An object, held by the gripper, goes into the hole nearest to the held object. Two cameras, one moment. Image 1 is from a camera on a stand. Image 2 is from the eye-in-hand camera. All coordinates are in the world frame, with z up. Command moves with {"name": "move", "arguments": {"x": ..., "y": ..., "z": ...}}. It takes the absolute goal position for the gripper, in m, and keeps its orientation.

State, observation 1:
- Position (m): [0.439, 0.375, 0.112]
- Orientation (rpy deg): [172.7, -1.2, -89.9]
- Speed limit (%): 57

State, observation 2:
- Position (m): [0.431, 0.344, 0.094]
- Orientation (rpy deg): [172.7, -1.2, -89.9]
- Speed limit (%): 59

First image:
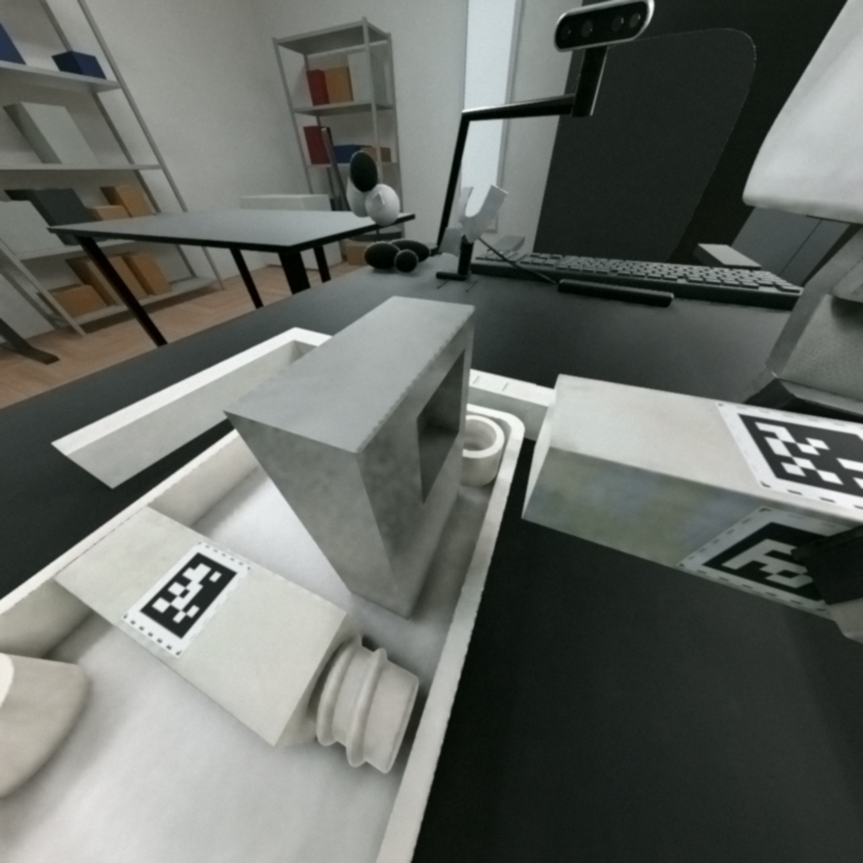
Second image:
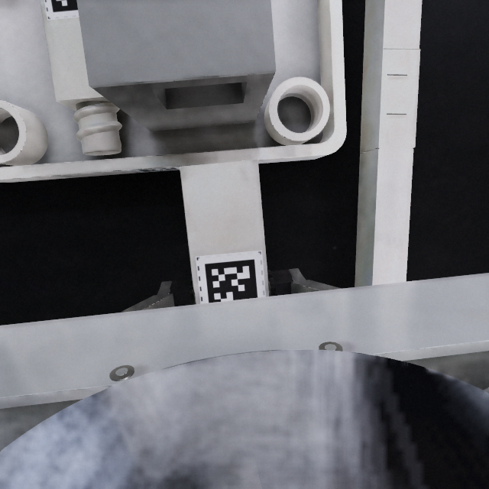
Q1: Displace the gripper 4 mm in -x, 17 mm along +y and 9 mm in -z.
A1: {"name": "move", "arguments": {"x": 0.427, "y": 0.361, "z": 0.085}}
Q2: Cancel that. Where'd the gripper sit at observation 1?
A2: [0.439, 0.375, 0.112]
